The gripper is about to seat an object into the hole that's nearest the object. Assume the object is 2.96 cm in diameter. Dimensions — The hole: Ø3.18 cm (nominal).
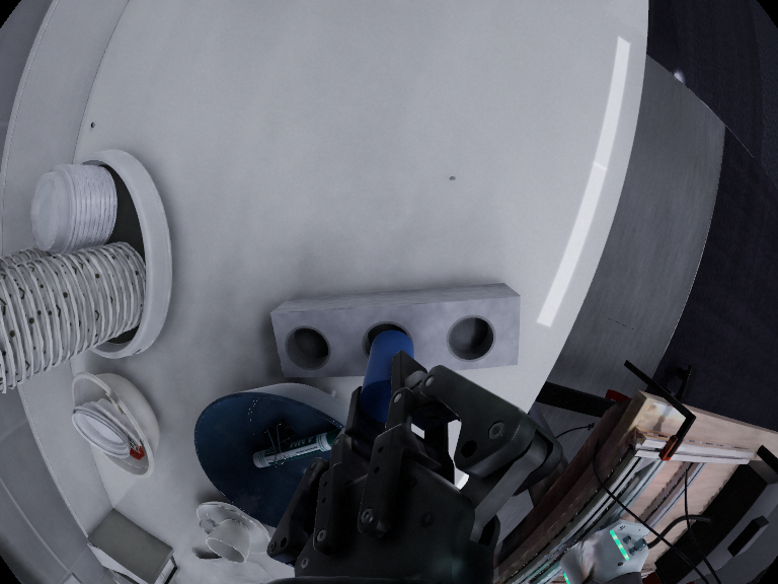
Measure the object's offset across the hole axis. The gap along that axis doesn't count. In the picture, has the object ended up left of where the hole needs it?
No

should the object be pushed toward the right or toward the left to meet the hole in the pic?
toward the left

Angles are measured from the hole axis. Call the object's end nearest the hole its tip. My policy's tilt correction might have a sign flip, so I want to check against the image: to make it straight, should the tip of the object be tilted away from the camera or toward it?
The tip should be tilted away from the camera.

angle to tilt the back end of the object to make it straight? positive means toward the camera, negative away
+5°

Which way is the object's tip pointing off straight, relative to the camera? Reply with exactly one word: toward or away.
toward

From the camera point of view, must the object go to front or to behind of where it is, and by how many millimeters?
To front, 1.7 mm
